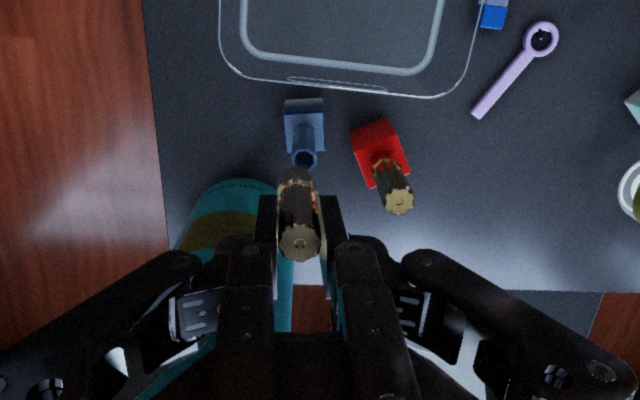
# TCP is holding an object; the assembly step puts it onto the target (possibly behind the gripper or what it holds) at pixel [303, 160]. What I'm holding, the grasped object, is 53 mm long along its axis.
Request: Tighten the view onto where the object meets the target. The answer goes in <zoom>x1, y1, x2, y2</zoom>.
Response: <zoom>240, 130, 360, 250</zoom>
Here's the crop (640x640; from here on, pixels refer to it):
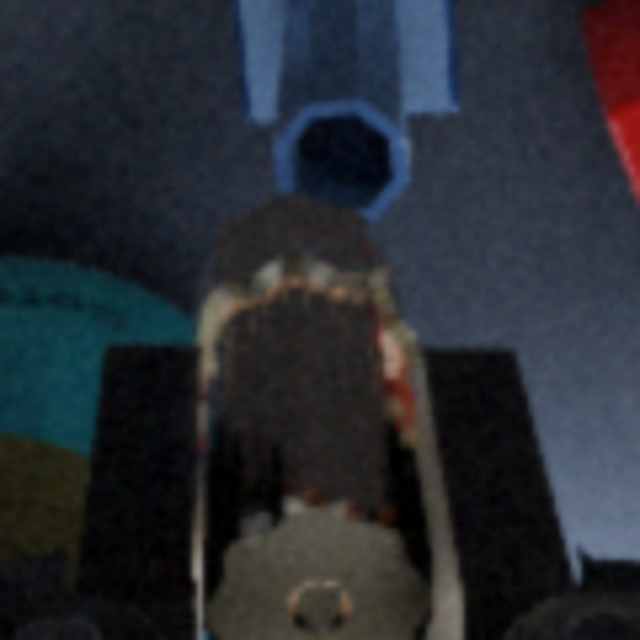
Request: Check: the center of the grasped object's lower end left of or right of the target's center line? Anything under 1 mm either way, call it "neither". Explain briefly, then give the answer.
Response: Leading end at [296, 283], target at [340, 163]
Gap along the axis ≈ 28.9 mm
Pushed straight on, it lands at [303, 166]
Its miss has a component of 36.2 px left
Scale that way ≈ 10.42 px/mm
Offset = 36.2 / 10.42 = 3.5 mm
Answer: Left
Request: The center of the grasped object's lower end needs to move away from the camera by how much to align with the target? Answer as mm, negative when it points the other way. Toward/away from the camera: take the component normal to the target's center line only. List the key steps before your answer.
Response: Leading end at [296, 283], target at [340, 163]
Gap along the axis ≈ 28.9 mm
Pushed straight on, it lands at [303, 166]
Its miss has a component of 4.7 px away from the camera
Scale that way ≈ 9.81 px/mm
Offset = 4.7 / 9.81 = 0.5 mm
Answer: -0.5
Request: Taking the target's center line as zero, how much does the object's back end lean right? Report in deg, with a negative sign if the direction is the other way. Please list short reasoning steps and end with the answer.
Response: Leading end at [296, 283]
50 mm back along its center line: [317, 582]
If it were straight, that would be at [276, 577]
The difference has a component of 41.4 px right
At about 15.13 px/mm, that's 41.4 / 15.13 = 2.7 mm
Its back end leans asin(2.7 / 50) = 3° that way, so its leading end points left
Answer: 3
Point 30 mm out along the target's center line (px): [336, 285]
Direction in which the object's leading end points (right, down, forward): [-0.08, -0.43, 0.90]
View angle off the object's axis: 23 deg
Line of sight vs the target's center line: 20 deg
